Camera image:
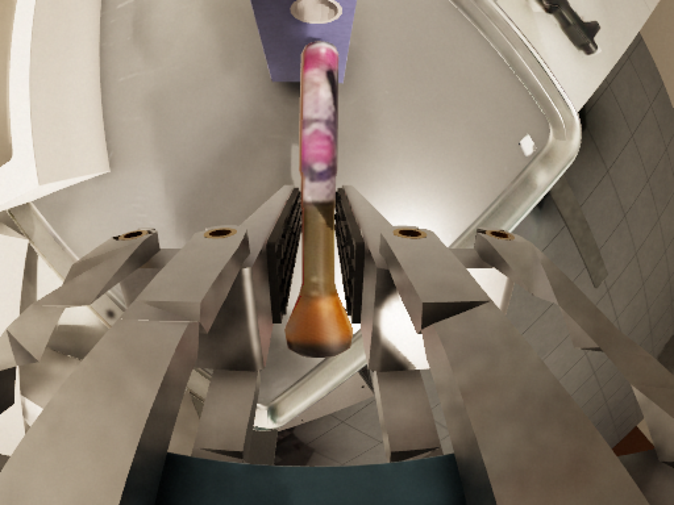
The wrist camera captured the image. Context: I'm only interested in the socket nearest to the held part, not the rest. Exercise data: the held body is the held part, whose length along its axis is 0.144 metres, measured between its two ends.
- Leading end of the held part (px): (320, 46)
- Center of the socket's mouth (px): (316, 10)
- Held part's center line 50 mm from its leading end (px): (318, 152)
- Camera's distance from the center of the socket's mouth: 14.6 cm
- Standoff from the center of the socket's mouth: 11 mm
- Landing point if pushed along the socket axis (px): (321, 28)
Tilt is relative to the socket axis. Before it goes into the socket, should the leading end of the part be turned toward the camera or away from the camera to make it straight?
away
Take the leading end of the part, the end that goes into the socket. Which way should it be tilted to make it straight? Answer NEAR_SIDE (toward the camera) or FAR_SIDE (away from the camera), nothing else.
FAR_SIDE
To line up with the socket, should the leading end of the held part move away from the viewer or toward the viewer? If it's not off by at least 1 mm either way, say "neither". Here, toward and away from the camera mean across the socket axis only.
Toward
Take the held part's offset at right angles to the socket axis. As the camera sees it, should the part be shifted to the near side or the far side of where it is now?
the near side
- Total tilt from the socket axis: 10°
